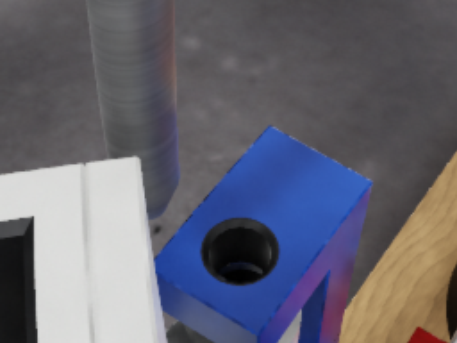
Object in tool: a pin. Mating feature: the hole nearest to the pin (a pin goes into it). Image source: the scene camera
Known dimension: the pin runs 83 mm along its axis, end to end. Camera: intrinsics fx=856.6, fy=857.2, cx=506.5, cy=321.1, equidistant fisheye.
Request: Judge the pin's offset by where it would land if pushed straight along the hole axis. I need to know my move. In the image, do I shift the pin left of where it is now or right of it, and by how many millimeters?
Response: Right of it, 10 mm
